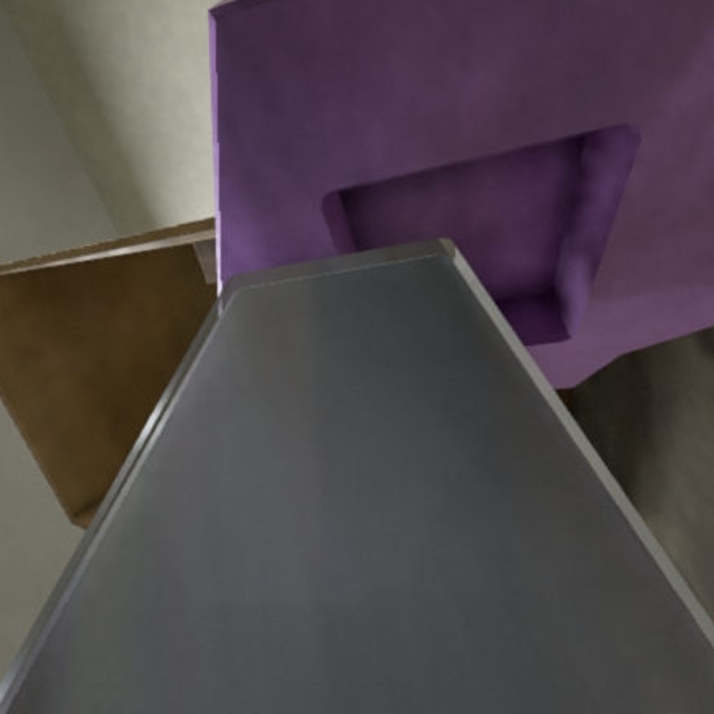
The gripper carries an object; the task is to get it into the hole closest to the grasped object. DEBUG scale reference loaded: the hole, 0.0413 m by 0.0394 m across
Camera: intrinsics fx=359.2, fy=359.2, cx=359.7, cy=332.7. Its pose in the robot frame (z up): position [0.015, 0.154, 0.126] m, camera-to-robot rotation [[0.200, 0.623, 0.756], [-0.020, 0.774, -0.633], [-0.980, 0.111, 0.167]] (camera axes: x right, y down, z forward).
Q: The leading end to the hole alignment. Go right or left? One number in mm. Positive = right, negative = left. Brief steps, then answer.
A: Leading end at [358, 314], hole at [469, 281]
Gap along the axis ≈ 6.8 mm
Pushed straight in, it lands at [359, 284]
Its miss has a component of 110.3 px left
Scale that way ≈ 6.06 px/mm
Offset = 110.3 / 6.06 = 18.2 mm
Answer: 18.2
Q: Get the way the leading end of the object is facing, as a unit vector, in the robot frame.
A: [-0.25, -0.97, 0.03]
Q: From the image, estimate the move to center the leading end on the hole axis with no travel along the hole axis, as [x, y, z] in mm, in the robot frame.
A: [2.6, 0.0, -18.2]
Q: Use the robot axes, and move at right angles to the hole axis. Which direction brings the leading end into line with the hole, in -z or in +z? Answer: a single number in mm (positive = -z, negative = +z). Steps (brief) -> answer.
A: Move right ≈ 18.2 mm, along [0.01, 0.00, -1.00]
Move away from the camera ≈ 2.5 mm, along [1.00, 0.00, 0.01]
z: 18.2 × -1.0 + 2.5 × 0.01 = -18.2 mm
Answer: 18.2
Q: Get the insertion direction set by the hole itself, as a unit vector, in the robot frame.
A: [0.00, -1.00, 0.00]
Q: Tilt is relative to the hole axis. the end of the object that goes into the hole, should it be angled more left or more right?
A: right
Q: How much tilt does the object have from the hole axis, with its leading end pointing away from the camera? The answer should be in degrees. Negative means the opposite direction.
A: -15
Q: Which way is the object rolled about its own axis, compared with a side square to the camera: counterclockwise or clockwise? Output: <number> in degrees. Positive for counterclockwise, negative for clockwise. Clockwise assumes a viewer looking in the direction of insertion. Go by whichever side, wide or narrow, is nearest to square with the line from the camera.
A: 9
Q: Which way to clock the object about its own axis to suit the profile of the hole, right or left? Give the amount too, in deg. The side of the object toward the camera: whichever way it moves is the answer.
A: Left, 3 degrees
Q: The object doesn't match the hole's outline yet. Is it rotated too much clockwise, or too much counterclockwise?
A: It's rotated too much clockwise.
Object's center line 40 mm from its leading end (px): [381, 636]
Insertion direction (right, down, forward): [0.02, -0.77, 0.63]
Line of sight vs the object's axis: 62 degrees
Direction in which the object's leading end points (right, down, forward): [-0.06, -0.90, 0.43]
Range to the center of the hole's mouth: 6.3 cm
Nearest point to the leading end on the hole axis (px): [477, 311]
